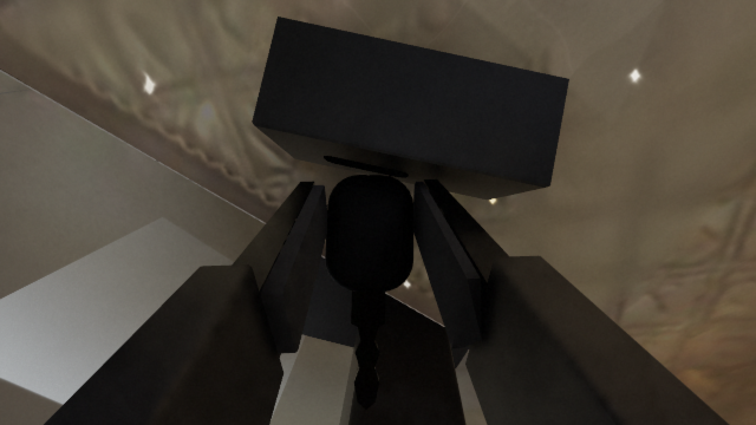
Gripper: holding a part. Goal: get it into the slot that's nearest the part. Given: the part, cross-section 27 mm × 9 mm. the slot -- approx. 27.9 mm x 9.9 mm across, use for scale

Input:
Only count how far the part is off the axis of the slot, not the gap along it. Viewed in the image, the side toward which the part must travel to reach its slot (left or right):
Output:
Left

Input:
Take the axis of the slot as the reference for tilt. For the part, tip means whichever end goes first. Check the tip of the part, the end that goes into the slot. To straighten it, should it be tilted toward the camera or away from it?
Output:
Toward the camera

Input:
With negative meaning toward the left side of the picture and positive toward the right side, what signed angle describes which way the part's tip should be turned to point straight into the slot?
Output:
+10°

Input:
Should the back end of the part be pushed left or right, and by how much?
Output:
Left, 10°

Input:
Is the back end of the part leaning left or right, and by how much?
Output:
Right, 10°
